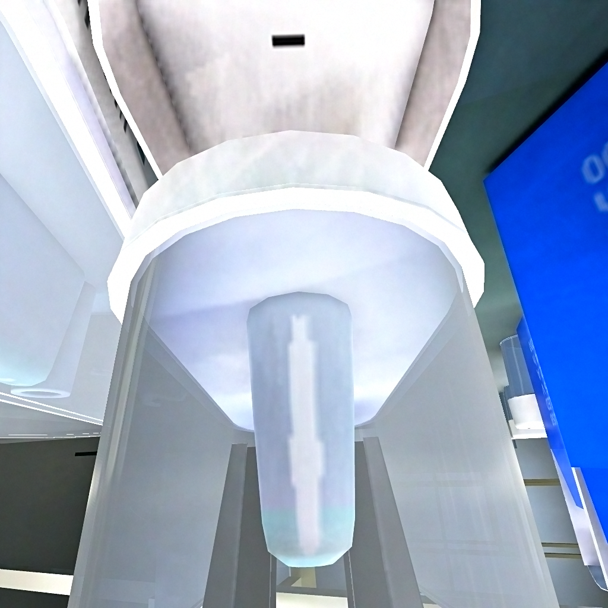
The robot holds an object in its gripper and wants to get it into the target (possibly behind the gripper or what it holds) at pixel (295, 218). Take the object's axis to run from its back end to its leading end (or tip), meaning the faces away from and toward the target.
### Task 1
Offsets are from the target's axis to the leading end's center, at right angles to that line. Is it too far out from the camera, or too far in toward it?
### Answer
Too far out from the camera, 22.1 mm.
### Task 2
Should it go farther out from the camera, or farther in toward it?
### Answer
Farther in toward the camera, 22.1 mm.
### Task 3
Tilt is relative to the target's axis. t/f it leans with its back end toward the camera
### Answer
true
